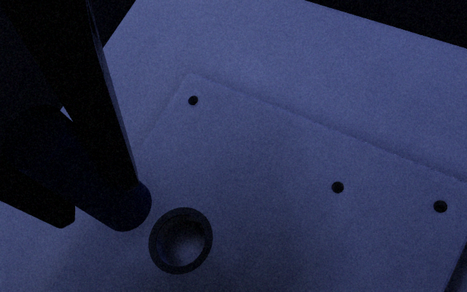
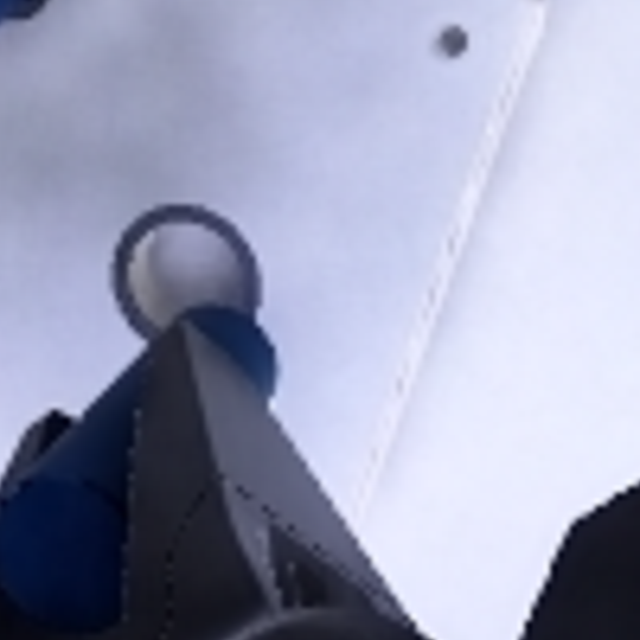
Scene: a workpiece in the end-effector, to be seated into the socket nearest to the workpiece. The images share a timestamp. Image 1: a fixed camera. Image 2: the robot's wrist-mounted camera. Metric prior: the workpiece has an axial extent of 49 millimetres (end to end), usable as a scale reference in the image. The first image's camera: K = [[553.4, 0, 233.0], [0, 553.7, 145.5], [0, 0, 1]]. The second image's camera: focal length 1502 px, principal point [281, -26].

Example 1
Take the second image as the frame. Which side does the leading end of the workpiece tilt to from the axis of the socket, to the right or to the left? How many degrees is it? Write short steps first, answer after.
Leading end at [217, 364]
30 mm back along its center line: [135, 468]
If it were straight, that would be at [135, 462]
The difference has a component of 0.3 px to the left
At about 8.89 px/mm, that's 0.3 / 8.89 = 0.0 mm
Its tail end leans asin(0.0 / 30) = 0° that way
Answer: 0°
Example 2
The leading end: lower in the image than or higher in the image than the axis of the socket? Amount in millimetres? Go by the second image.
3.8 mm lower
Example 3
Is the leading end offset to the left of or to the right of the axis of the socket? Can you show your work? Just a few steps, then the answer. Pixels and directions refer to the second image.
Leading end at [217, 364], socket at [185, 281]
Gap along the axis ≈ 19.8 mm
Pushed straight in, it lands at [259, 314]
Its miss has a component of 74.5 px to the right
Scale that way ≈ 6.9 px/mm
Offset = 74.5 / 6.9 = 10.8 mm
Answer: Right
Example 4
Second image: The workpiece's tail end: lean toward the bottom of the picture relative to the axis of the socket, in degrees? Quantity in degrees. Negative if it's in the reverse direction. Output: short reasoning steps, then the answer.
Leading end at [217, 364]
30 mm back along its center line: [135, 468]
If it were straight, that would be at [135, 462]
The difference has a component of 5.5 px toward the bottom of the picture
At about 9.0 px/mm, that's 5.5 / 9.0 = 0.6 mm
Its tail end leans asin(0.6 / 30) = 1° that way, so its leading end points toward the top of the picture
Answer: 1
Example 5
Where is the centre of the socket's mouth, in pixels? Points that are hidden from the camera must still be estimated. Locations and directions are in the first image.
[180, 240]
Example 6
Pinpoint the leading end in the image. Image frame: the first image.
[127, 206]
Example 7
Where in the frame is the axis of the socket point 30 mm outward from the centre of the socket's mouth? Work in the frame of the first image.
[141, 213]
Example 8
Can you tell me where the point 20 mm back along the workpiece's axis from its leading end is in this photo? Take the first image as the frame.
[95, 182]
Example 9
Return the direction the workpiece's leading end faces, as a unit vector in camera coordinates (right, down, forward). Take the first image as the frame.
[0.26, 0.42, 0.87]
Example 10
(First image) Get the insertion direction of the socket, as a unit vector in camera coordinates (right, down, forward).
[0.27, 0.40, 0.88]
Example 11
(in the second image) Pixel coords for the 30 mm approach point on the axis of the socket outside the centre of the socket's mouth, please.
[107, 355]
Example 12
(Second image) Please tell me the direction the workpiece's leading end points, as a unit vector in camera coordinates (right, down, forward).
[0.25, -0.12, 0.96]
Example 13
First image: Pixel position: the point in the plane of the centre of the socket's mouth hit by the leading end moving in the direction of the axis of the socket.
[153, 224]
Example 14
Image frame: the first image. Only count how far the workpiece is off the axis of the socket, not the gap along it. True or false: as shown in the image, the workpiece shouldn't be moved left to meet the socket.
True
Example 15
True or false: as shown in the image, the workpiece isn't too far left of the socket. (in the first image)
False
